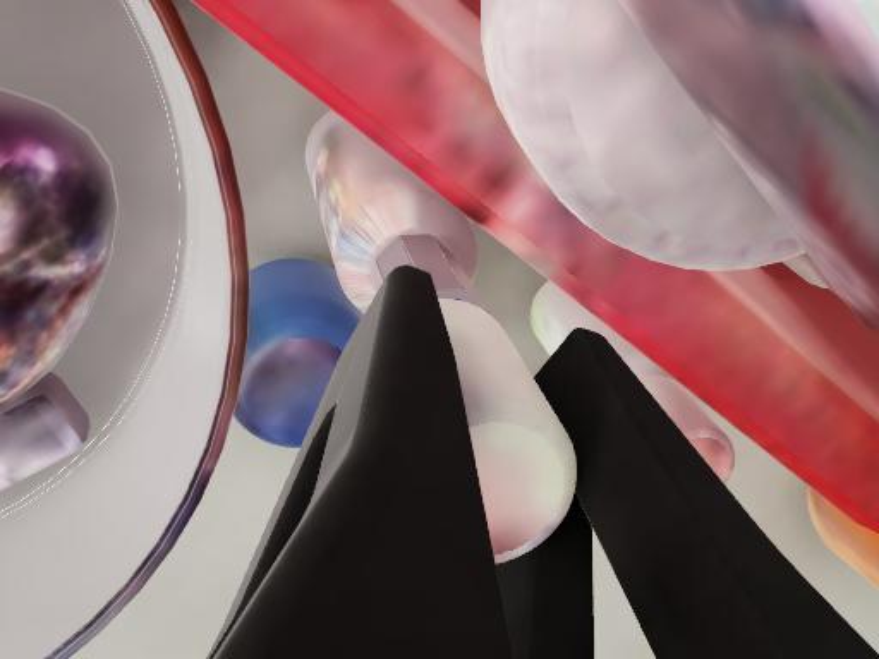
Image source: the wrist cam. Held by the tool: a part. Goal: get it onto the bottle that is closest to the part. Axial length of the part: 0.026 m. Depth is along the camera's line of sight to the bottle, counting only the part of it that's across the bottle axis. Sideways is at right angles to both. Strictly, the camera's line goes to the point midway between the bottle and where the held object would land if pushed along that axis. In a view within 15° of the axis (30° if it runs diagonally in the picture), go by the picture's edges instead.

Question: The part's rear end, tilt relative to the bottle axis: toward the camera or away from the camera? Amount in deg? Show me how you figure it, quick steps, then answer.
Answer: Leading end at (435, 365)
20 mm back along its center line: (473, 457)
If it were straight, that would be at (475, 457)
The difference has a component of 1.2 px toward the camera
At about 9.26 px/mm, that's 1.2 / 9.26 = 0.1 mm
Its rear end leans asin(0.1 / 20) = 0° that way
=> 0°

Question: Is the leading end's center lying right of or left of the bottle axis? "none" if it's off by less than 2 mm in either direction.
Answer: left

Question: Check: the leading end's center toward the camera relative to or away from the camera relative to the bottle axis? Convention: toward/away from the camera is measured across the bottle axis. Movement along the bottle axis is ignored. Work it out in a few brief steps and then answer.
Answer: Leading end at (435, 365), bottle at (443, 332)
Gap along the axis ≈ 19.7 mm
Pushed straight on, it lands at (406, 300)
Its miss has a component of 44.7 px toward the camera
Scale that way ≈ 7.11 px/mm
Offset = 44.7 / 7.11 = 6.3 mm
=> toward

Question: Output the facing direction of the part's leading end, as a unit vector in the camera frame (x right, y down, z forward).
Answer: [-0.18, -0.39, 0.90]
